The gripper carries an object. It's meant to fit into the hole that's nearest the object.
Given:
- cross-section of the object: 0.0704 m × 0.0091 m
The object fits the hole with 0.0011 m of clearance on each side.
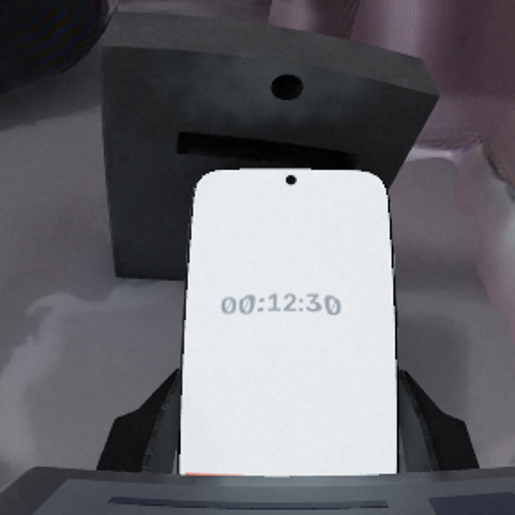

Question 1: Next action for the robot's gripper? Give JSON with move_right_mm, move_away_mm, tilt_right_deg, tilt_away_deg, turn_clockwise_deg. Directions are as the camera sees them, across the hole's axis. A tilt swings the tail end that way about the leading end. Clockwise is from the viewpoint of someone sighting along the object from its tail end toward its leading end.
{"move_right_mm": -7.6, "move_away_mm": 3.4, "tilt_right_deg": 4, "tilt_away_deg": -16, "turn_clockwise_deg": 14}
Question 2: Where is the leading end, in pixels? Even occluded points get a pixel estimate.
(290, 172)
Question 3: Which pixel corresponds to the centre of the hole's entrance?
(269, 152)
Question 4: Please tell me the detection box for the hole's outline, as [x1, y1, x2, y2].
[175, 131, 361, 174]
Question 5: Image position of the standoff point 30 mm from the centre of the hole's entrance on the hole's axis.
(272, 207)
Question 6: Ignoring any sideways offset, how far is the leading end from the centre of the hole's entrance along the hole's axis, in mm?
16.4 mm
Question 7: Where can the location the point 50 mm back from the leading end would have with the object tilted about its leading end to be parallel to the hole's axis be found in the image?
(301, 285)
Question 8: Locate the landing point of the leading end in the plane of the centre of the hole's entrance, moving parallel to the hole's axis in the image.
(288, 144)
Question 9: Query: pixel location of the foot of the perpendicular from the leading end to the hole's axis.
(270, 180)
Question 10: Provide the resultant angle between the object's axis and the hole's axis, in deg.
16 degrees
